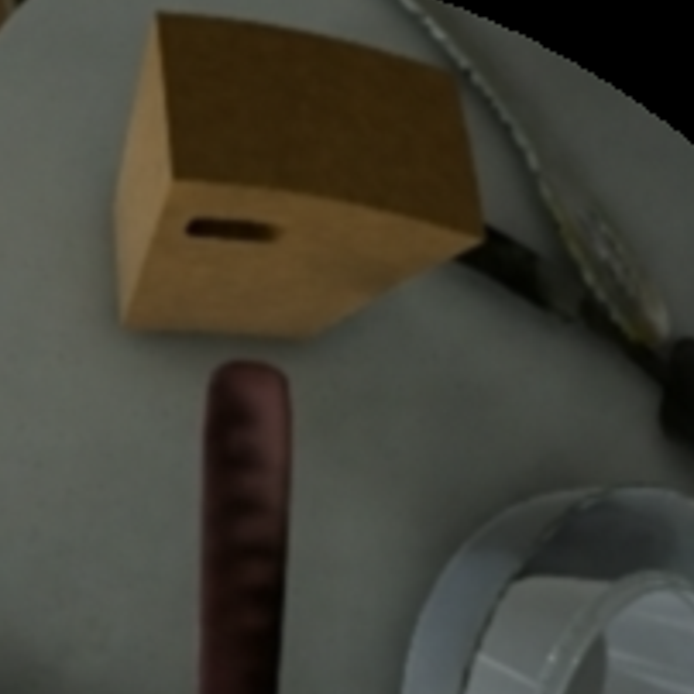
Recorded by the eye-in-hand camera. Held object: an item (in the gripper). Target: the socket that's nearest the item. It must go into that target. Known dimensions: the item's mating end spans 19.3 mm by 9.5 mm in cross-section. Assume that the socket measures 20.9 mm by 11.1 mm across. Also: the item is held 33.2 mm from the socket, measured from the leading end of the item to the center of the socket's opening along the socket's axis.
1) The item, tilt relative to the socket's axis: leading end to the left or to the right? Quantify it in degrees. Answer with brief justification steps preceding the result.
Leading end at (246, 362)
50 mm back along its center line: (245, 582)
If it were straight, that would be at (251, 584)
The difference has a component of 5.9 px to the left
At about 4.54 px/mm, that's 5.9 / 4.54 = 1.3 mm
Its back end leans asin(1.3 / 50) = 1° that way, so its leading end points to the right
Answer: 1° right

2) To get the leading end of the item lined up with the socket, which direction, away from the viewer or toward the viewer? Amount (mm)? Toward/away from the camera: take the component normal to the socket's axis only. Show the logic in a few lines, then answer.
Leading end at (246, 362), socket at (235, 230)
Gap along the axis ≈ 33.2 mm
Pushed straight in, it lands at (237, 230)
Its miss has a component of 0.4 px away from the viewer
Scale that way ≈ 1.78 px/mm
Offset = 0.4 / 1.78 = 0.2 mm
Answer: 0.2 mm toward

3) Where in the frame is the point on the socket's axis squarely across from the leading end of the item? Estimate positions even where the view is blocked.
(244, 362)
